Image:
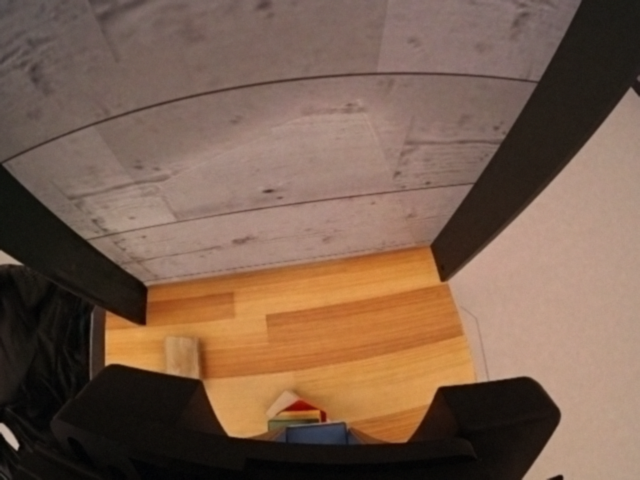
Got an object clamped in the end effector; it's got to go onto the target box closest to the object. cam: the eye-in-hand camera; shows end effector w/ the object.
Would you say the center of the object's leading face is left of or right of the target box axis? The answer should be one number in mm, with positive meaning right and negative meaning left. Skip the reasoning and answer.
13.0
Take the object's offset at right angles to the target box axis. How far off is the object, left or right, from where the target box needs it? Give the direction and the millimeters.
13.0 mm right
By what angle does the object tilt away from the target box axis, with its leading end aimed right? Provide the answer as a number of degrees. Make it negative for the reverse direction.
0
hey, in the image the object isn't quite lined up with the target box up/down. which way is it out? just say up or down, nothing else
down
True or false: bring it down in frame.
False
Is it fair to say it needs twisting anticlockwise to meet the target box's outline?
No
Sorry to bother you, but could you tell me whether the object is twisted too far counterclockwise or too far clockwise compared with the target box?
Counterclockwise
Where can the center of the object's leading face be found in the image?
(318,449)
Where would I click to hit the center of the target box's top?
(294,443)
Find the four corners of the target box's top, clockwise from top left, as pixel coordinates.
(267,420), (318,418), (322,465), (270,467)
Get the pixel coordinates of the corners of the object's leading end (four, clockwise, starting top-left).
(288,425), (341,420), (347,473), (293,477)
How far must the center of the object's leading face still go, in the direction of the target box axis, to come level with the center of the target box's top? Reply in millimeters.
Hard to tell from nearly end-on: roughly 0 to 16 mm. A side view would help.
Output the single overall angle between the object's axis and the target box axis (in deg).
6°
